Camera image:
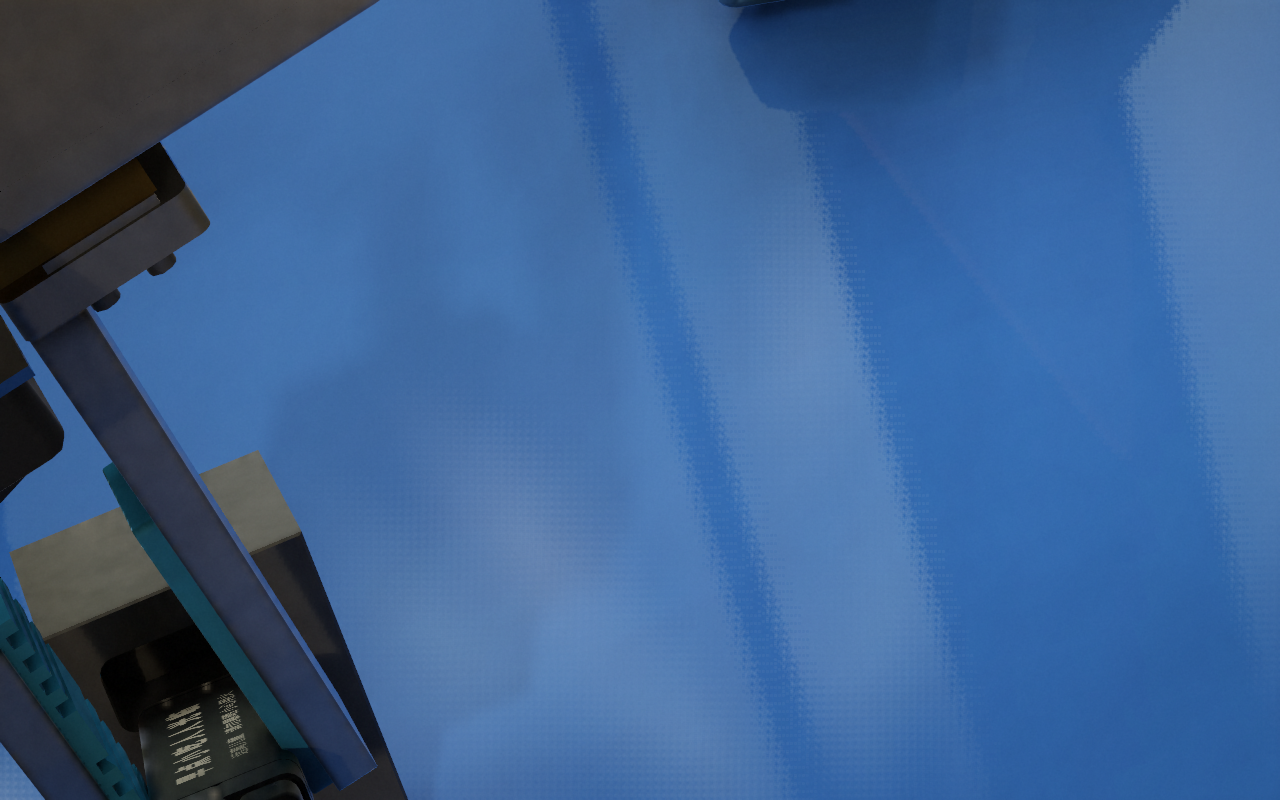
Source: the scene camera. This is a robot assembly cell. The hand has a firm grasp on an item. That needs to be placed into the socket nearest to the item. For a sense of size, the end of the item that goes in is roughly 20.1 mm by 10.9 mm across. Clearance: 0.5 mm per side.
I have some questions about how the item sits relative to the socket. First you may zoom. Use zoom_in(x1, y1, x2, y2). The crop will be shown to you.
zoom_in(60, 420, 440, 800)
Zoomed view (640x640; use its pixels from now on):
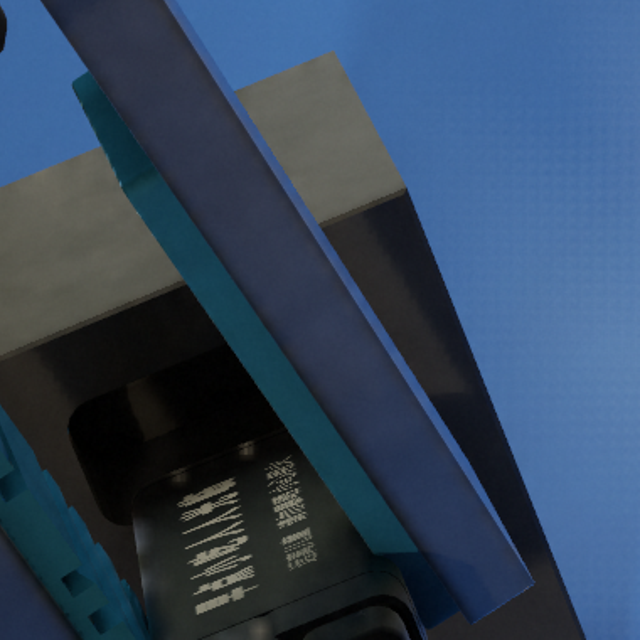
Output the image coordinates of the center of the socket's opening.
(201, 425)
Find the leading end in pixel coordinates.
(258, 503)
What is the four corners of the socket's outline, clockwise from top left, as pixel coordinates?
(58, 412), (294, 314), (344, 437), (109, 535)
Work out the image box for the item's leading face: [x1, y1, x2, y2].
[121, 399, 394, 607]
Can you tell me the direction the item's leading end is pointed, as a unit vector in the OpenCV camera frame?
[-0.14, -0.14, 0.98]
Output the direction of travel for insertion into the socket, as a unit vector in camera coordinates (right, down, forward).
[-0.23, -0.29, 0.93]
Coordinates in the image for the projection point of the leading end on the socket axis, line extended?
(207, 438)
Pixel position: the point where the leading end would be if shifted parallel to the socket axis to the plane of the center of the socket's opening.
(252, 490)
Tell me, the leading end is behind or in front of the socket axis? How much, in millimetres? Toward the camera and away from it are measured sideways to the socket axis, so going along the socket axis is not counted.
Behind, 7.2 mm
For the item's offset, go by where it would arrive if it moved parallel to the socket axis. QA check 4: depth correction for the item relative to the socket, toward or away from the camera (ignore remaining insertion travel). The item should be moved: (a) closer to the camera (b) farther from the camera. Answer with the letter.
a
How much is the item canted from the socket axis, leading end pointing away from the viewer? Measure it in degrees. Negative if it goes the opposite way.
10.3
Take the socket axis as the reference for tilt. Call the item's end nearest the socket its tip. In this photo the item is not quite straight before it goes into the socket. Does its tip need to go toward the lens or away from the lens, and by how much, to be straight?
Toward the lens, 10.3°
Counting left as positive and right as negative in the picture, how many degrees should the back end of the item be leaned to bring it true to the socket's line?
-2.3°
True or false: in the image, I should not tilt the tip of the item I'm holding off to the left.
False
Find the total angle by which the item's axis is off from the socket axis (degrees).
10.5°
